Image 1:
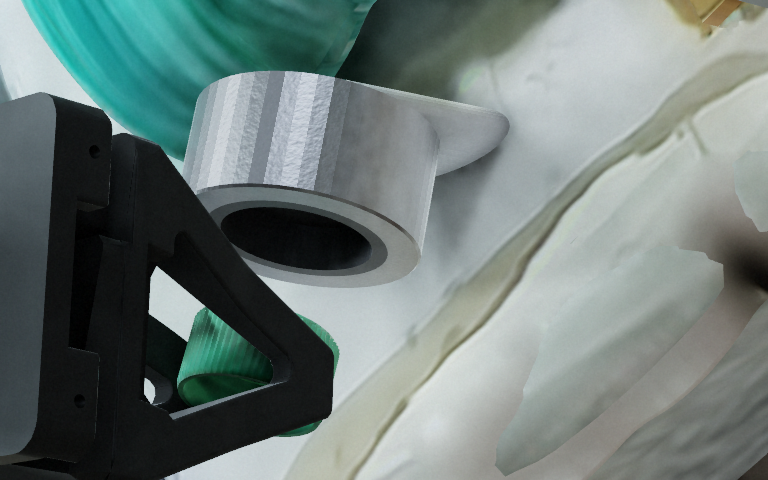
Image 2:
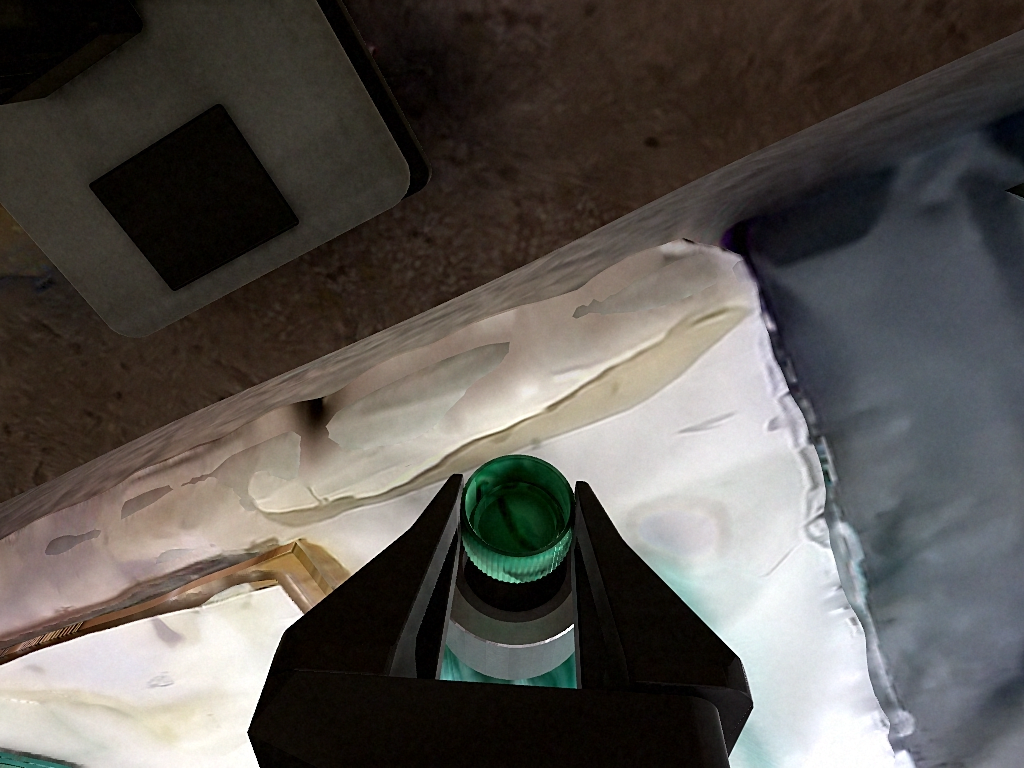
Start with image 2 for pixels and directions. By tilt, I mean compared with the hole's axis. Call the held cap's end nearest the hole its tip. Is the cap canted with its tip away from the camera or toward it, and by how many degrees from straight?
Tip away from the camera, 5°
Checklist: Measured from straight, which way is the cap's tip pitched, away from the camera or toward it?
The tip is pitched 5° away from the camera.
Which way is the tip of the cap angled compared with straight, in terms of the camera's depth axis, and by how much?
Away from the camera, 5°
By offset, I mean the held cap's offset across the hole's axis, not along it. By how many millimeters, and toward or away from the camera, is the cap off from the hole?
3 mm toward the camera.
